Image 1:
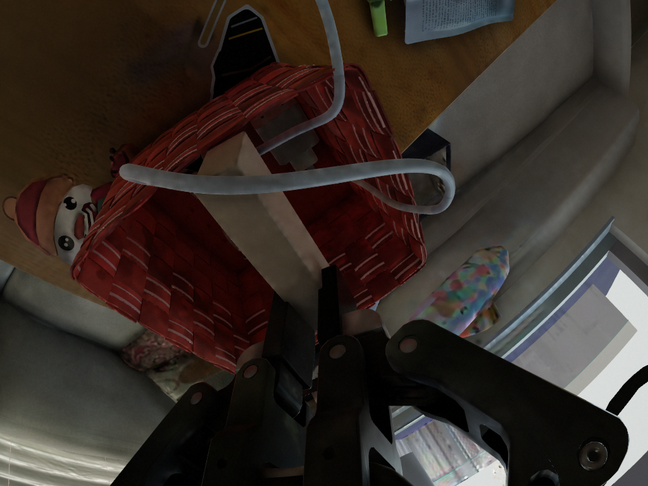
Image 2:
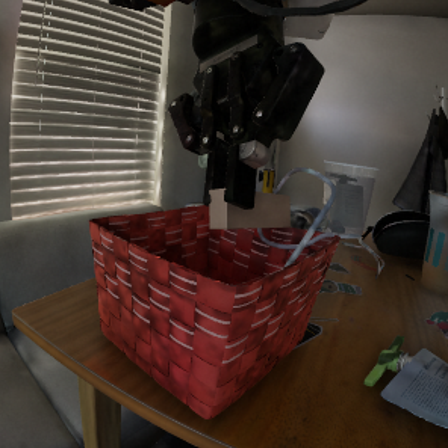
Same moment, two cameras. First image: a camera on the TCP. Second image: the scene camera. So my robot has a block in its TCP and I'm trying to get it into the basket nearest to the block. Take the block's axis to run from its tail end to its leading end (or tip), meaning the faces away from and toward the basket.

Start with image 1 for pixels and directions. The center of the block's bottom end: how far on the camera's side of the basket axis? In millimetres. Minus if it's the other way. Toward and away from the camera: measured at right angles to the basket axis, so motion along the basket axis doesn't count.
+26.8

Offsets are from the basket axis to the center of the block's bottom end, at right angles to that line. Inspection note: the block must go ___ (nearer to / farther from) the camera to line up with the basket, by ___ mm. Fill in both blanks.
Farther from, 26.8 mm

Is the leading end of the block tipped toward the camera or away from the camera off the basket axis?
Away

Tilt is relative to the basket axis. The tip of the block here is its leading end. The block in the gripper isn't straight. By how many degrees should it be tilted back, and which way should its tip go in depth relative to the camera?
4°, tip toward the camera

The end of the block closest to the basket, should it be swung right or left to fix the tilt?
It should be swung left.

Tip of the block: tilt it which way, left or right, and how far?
14° to the left
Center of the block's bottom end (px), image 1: (280, 222)
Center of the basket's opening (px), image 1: (280, 262)
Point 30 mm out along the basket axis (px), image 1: (302, 312)
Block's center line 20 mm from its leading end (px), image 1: (281, 258)
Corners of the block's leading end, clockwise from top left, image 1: (206, 151), (244, 129), (336, 276), (306, 288)
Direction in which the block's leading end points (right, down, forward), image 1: [-0.12, -0.63, 0.76]
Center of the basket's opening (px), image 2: (217, 240)
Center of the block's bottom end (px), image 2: (254, 228)
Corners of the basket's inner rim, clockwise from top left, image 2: (88, 230), (211, 212), (338, 248), (230, 305)
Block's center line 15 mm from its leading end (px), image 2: (254, 206)
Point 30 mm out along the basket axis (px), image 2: (221, 196)
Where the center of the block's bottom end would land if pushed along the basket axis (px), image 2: (253, 239)
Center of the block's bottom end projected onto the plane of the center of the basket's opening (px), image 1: (274, 211)

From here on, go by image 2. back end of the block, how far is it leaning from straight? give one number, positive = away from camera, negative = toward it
+13°

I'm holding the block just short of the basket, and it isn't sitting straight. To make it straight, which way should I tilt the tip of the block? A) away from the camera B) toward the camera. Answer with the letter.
A

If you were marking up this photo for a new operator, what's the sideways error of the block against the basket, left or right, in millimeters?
Right, 24.6 mm
